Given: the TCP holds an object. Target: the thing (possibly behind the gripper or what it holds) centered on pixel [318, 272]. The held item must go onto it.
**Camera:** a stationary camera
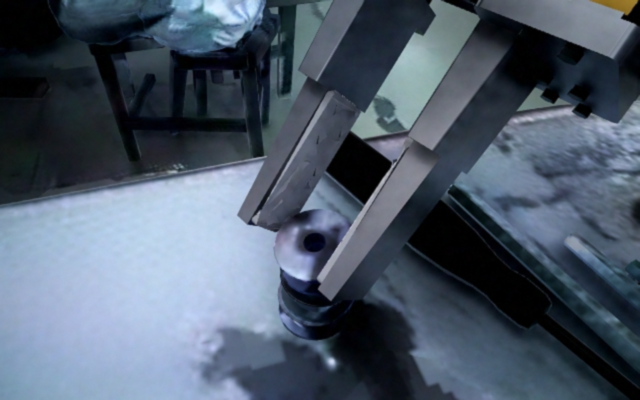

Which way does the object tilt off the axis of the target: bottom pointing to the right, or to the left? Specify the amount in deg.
Right, 8°
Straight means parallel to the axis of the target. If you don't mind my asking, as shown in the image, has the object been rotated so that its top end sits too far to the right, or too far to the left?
Its top end sits 8° too far to the left.
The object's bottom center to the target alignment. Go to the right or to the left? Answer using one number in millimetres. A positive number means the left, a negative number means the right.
0
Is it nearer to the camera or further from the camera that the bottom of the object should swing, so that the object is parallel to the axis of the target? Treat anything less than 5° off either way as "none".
Nearer
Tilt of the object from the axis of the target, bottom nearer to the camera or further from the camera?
Further
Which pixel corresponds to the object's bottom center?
[318, 259]
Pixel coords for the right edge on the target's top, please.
[358, 274]
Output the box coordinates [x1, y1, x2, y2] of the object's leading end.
[279, 226, 358, 296]
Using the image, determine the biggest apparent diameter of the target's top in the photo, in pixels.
78 px
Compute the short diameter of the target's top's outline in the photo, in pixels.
64 px
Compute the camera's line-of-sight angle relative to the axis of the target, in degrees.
36°
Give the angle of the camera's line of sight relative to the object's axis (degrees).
31°
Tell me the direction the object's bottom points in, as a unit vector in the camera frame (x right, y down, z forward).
[0.12, 0.60, 0.79]
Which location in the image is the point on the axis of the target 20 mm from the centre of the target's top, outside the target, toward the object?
[320, 225]
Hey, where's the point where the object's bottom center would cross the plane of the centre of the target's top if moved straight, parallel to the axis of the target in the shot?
[318, 271]
